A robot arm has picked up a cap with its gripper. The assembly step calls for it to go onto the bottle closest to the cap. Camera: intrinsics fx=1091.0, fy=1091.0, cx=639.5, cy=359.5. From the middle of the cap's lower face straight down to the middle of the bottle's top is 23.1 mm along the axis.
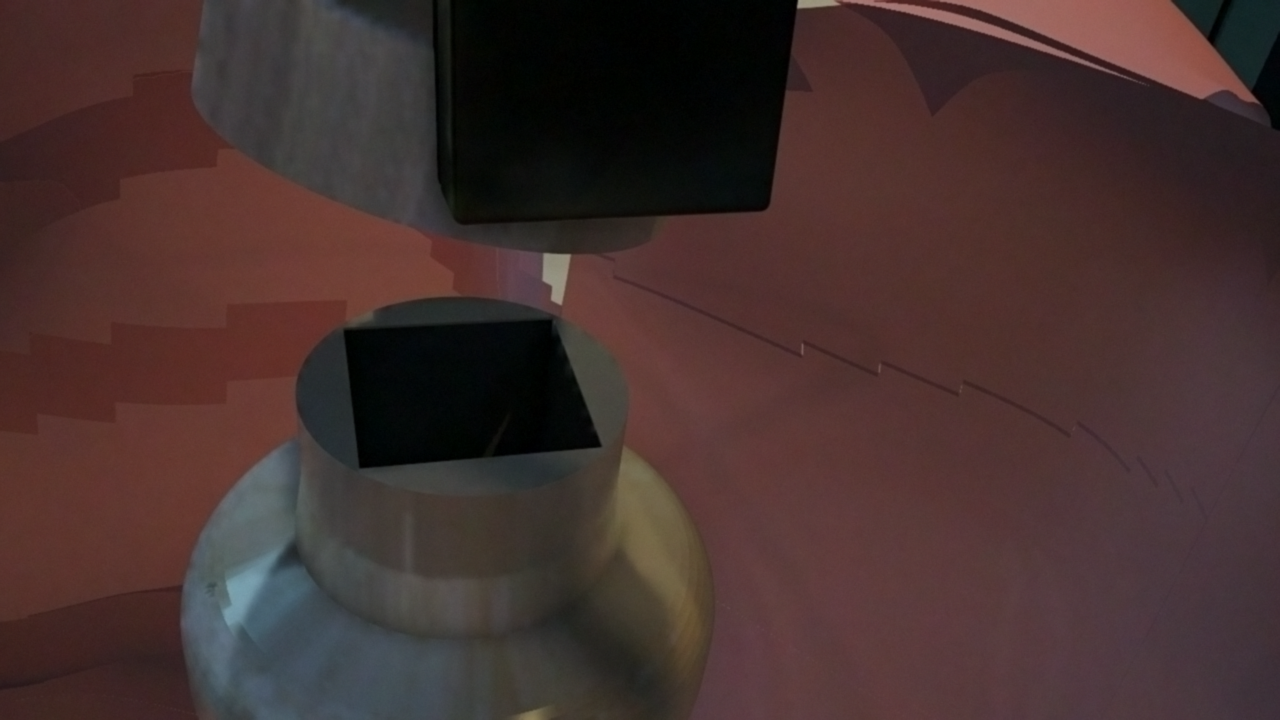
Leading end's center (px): [444, 142]
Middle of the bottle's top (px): [466, 382]
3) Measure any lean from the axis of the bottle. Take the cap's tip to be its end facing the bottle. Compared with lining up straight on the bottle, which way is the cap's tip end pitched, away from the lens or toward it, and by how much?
Toward the lens, 6°
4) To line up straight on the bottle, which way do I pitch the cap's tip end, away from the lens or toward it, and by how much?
Away from the lens, 6°
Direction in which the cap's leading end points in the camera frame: [-0.32, 0.84, 0.43]
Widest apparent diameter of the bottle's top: 335 px
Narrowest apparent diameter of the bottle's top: 197 px
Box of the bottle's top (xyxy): [295, 296, 629, 493]
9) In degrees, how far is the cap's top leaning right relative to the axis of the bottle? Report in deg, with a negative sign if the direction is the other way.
+13
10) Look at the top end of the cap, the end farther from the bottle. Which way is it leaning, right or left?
Right
